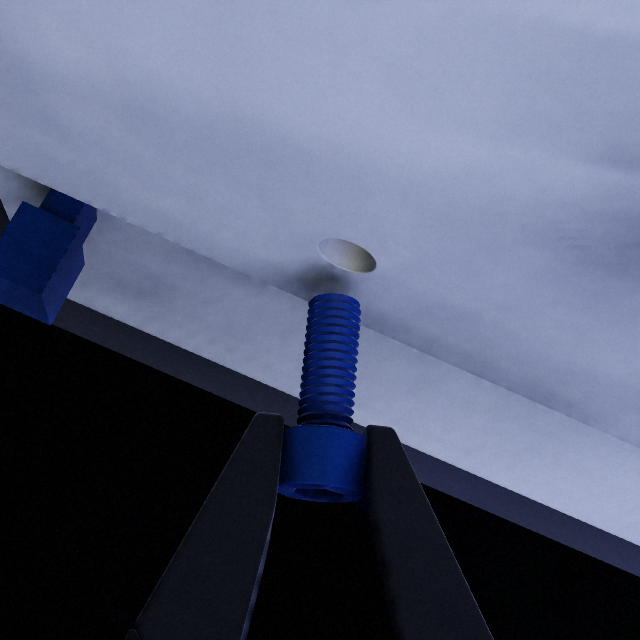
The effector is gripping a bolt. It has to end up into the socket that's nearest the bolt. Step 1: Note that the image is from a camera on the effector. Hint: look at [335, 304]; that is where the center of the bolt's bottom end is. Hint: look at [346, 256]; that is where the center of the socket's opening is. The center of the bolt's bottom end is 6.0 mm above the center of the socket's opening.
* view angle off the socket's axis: 63°
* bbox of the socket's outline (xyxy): [318, 239, 375, 273]
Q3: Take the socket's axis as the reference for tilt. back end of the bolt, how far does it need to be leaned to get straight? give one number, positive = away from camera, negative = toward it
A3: +3°
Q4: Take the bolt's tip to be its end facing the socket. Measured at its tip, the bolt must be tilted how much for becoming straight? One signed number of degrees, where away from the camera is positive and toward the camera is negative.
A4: -3°
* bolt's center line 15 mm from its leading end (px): [326, 399]
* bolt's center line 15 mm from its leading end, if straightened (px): [299, 393]
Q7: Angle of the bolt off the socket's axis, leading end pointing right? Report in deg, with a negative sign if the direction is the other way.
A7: -15
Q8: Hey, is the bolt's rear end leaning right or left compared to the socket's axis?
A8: right
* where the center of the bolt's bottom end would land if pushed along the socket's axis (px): [348, 271]
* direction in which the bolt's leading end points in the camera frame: [0.09, -0.91, 0.39]
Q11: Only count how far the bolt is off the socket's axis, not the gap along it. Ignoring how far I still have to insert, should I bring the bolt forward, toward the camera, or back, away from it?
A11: I should bring it forward.
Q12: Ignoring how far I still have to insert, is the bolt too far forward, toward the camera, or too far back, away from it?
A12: It's too far back.
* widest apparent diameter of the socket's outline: 60 px
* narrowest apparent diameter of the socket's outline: 27 px
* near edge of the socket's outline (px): [351, 243]
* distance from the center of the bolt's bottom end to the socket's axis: 5 mm
